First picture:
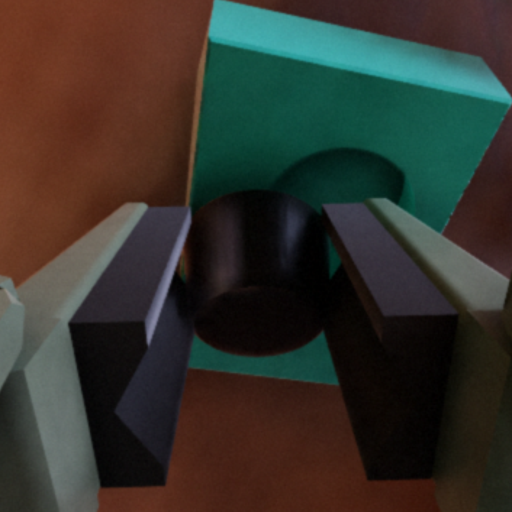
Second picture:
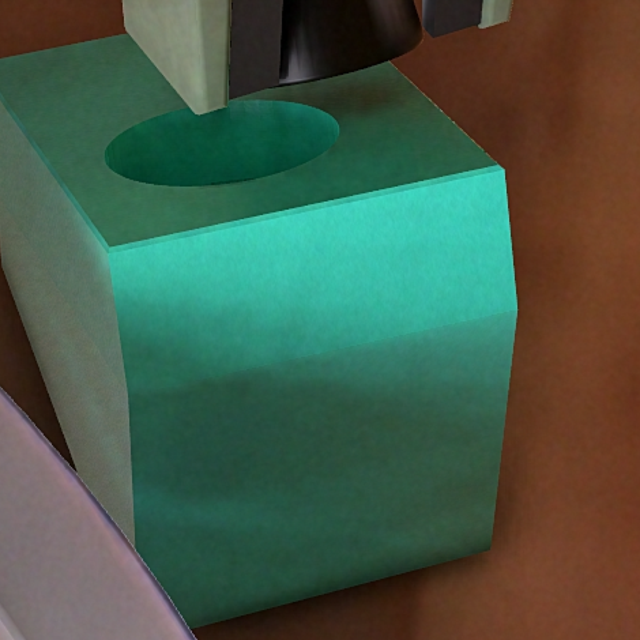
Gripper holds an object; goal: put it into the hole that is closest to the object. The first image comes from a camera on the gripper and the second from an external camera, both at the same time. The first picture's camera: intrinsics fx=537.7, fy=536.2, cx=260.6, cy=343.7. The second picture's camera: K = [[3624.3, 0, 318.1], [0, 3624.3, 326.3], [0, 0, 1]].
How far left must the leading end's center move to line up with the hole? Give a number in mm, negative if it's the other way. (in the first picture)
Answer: -16.4

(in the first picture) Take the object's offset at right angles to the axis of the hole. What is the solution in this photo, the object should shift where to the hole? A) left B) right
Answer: B

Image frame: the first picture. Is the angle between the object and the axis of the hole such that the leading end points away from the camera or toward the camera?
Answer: toward

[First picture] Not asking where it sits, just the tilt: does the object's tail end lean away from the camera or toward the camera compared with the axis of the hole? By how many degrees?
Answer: away, 11°
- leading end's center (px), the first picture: [256, 243]
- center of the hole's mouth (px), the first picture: [336, 220]
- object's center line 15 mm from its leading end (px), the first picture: [258, 304]
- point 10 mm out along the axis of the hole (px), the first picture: [341, 250]
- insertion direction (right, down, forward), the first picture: [-0.01, -0.74, 0.68]
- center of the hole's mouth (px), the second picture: [221, 142]
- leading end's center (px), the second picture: [321, 61]
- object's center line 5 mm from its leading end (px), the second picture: [314, 26]
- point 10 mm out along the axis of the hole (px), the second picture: [212, 72]
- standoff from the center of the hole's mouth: 7.1 mm
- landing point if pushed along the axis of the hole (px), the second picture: [327, 110]
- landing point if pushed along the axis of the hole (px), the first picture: [256, 222]

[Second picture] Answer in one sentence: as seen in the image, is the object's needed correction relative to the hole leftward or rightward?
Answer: Its needed correction is leftward.
